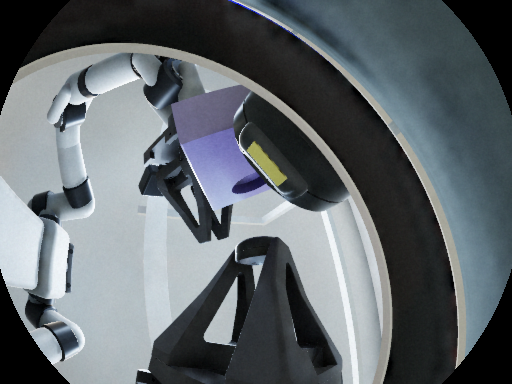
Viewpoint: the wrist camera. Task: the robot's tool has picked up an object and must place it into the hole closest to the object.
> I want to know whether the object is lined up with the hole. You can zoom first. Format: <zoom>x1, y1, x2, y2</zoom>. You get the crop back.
<zoom>140, 140, 300, 300</zoom>
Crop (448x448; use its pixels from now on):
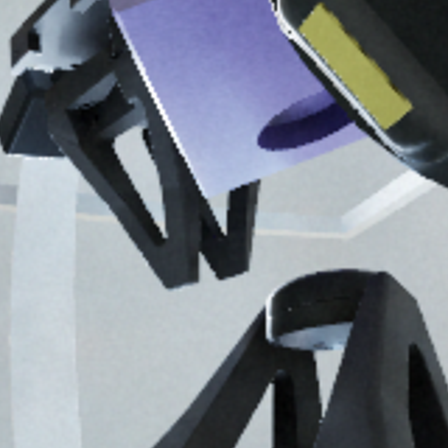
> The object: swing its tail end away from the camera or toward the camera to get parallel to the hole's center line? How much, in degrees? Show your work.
If it were straight, the object would be seen about 88° from end-on
It's seen about 73° from end-on
Its tail end leans 88 - 73 = 15° toward the camera, so its leading end points away from the camera
So: away, 15 degrees
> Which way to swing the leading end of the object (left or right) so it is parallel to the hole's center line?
left
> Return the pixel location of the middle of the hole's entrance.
(319, 119)
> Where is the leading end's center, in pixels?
(331, 282)
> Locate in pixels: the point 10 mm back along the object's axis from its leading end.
(336, 326)
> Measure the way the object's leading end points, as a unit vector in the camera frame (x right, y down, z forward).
[-0.12, -0.84, 0.53]
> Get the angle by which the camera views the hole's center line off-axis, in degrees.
70 degrees
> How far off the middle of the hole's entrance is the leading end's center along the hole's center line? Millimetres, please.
36.2 mm
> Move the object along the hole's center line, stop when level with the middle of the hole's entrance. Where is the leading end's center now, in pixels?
(269, 139)
